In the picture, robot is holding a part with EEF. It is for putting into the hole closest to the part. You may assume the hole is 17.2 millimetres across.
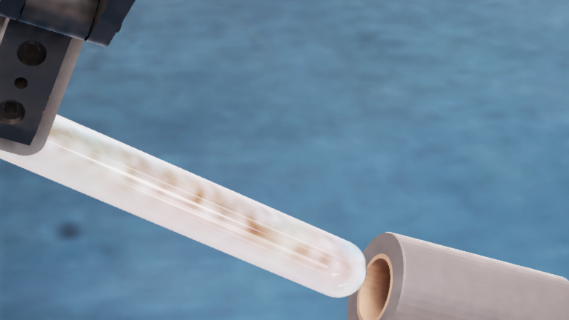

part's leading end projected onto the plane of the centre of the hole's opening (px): (377, 282)

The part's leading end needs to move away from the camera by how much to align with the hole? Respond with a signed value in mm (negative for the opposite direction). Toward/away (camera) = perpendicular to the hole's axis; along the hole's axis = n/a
1

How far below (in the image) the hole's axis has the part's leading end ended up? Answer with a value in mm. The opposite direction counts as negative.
-2

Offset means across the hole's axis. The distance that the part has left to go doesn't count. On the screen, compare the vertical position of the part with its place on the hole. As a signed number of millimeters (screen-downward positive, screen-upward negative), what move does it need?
+2 mm

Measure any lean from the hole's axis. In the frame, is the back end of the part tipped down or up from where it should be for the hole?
up

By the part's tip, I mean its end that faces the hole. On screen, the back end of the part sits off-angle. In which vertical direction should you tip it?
Down
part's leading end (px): (362, 278)
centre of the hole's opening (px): (374, 290)
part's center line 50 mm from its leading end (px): (195, 207)
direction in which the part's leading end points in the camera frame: [0.85, 0.38, 0.35]
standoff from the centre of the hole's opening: 4 mm
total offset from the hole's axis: 2 mm
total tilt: 8.5°
